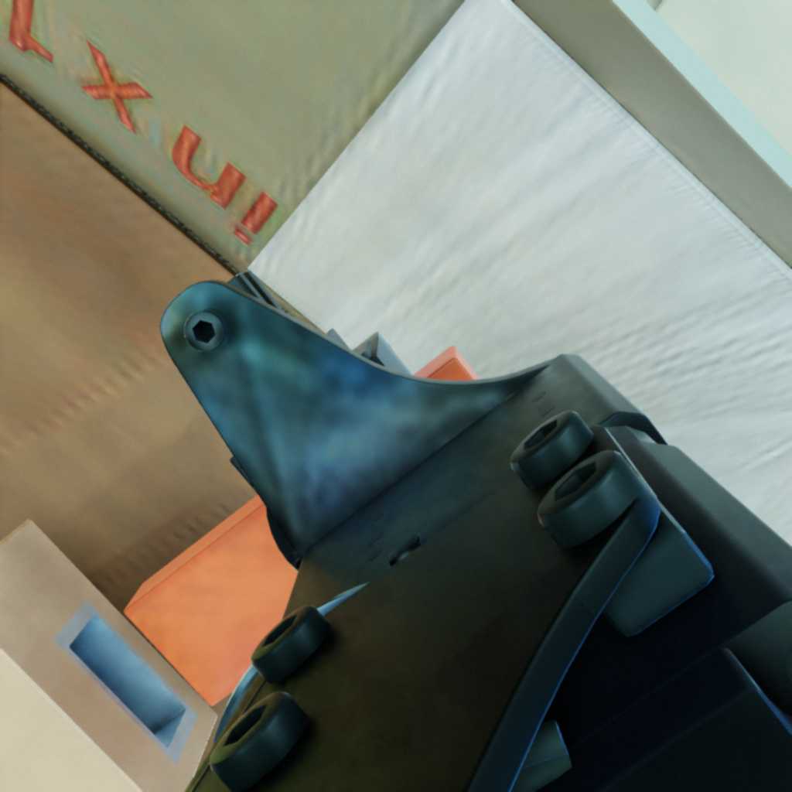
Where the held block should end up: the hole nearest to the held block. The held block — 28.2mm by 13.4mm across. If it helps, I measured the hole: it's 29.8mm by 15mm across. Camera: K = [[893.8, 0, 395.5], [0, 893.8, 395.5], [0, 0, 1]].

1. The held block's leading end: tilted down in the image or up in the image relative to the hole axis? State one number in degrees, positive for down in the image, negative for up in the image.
-1
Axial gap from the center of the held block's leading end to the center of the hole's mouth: 10.6 mm

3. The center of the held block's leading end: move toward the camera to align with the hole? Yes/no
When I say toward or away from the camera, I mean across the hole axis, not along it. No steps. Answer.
Yes

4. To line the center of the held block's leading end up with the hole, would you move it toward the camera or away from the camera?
Toward
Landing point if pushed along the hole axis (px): (140, 672)
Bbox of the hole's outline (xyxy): [68, 613, 186, 748]
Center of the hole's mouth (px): (130, 679)

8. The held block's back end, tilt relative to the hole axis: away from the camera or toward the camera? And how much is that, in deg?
Toward, 1°
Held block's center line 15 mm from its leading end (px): (227, 605)
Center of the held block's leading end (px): (175, 644)

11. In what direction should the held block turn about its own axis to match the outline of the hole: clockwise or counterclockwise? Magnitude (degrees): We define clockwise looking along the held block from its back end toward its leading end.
Clockwise, 1°
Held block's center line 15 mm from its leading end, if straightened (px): (226, 604)
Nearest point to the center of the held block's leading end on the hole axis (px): (166, 650)
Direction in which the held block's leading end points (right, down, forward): [-0.78, 0.60, 0.17]
